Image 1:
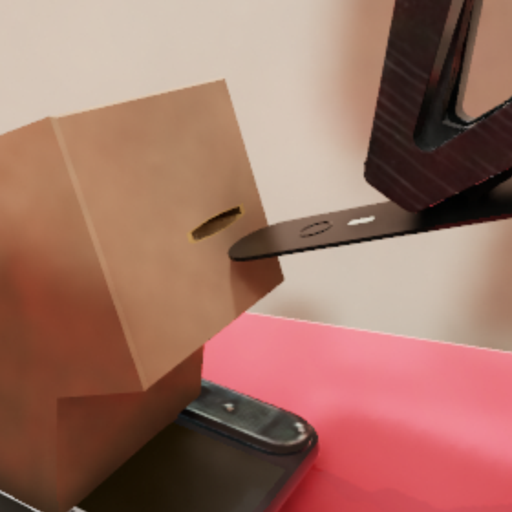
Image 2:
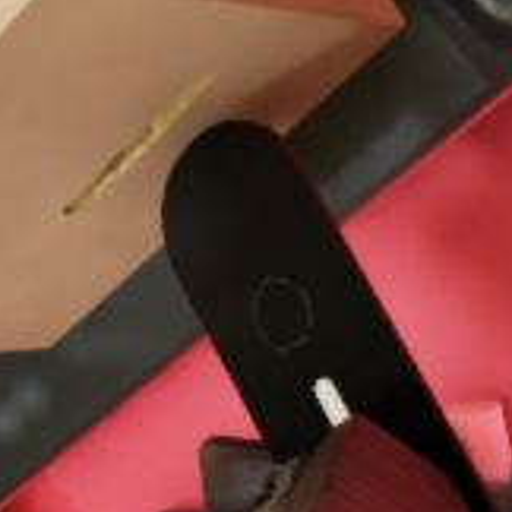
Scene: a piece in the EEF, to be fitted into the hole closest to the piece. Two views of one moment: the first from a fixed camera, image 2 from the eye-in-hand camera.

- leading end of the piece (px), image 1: (234, 246)
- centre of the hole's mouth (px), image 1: (217, 223)
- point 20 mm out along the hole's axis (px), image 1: (311, 202)
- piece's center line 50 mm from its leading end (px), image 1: (500, 199)
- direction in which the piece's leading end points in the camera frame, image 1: [-0.81, 0.13, 0.57]
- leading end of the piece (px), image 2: (194, 142)
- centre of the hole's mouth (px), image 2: (133, 150)
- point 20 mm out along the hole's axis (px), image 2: (237, 346)
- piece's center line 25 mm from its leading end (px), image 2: (328, 386)
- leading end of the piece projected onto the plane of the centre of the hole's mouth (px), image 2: (190, 136)
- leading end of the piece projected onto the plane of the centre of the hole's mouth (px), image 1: (231, 247)

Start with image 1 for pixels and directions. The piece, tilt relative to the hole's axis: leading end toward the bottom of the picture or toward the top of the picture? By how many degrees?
up, 1 degree

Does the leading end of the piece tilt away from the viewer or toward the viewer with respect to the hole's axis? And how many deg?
0 degrees

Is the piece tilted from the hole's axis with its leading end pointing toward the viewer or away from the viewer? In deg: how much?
0 degrees

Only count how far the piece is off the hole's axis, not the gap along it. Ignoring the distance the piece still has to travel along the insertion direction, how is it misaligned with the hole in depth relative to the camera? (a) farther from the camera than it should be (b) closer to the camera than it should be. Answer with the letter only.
a

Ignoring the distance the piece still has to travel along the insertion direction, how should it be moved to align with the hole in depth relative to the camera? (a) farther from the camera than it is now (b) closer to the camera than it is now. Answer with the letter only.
b
